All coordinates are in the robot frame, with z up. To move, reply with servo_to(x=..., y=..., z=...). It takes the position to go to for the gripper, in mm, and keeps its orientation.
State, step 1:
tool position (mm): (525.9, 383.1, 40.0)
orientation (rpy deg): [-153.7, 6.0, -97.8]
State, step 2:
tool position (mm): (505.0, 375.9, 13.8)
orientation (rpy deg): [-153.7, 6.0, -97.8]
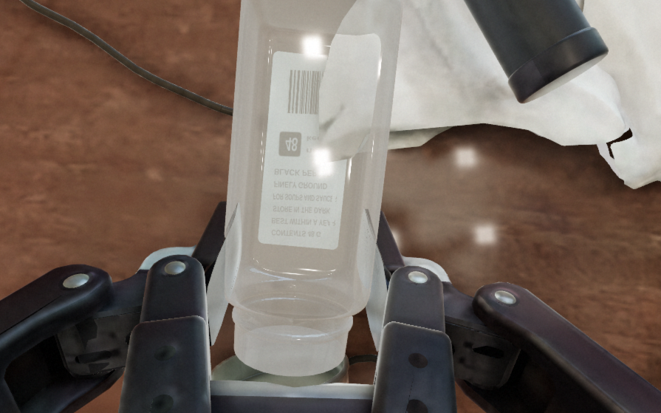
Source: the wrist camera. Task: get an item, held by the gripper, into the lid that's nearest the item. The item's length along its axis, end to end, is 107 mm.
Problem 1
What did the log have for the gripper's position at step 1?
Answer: (525.9, 383.1, 40.0)

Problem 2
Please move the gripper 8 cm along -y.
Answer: servo_to(x=505.0, y=295.9, z=13.8)

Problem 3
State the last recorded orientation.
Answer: [-153.7, 6.0, -97.8]
